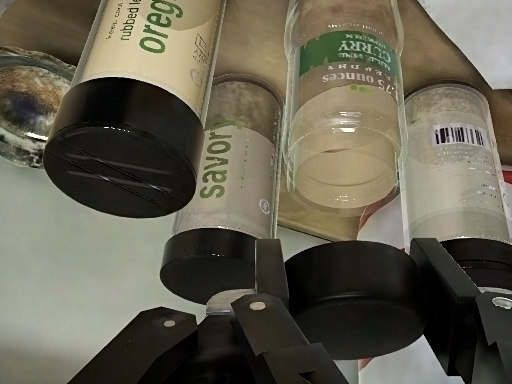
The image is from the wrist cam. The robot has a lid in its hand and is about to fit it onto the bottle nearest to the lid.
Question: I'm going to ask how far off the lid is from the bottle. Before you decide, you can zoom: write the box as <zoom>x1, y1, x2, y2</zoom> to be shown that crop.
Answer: <zoom>210, 80, 510, 380</zoom>
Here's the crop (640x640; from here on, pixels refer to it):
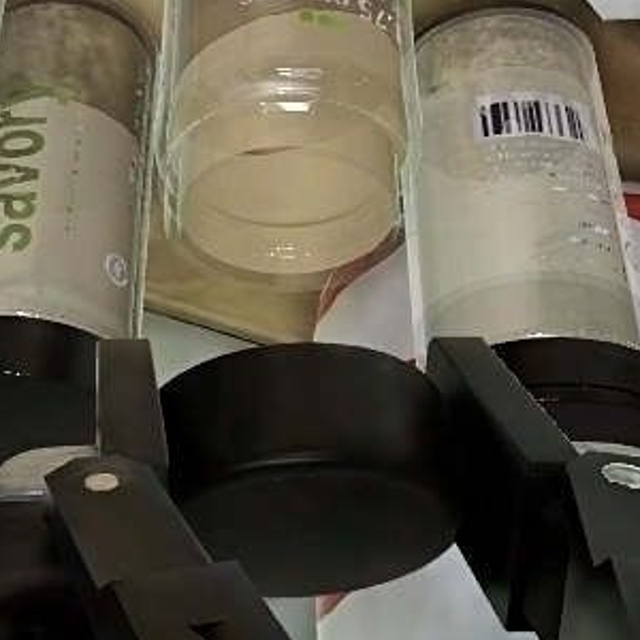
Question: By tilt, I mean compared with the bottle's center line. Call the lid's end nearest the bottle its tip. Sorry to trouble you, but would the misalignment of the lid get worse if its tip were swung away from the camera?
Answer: Yes
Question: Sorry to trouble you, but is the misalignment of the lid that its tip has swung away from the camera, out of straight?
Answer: Yes
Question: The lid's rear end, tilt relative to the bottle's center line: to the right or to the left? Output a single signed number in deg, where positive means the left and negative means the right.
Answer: -5
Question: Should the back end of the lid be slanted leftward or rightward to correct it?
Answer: It should be slanted leftward.
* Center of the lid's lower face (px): [289, 423]
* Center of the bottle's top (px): [287, 225]
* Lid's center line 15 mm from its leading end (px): [300, 526]
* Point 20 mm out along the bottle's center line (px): [288, 340]
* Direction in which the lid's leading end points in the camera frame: [0.00, -0.79, 0.62]
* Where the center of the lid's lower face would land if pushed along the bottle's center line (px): [287, 224]
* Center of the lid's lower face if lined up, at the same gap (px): [289, 423]
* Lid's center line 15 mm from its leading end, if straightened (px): [290, 529]
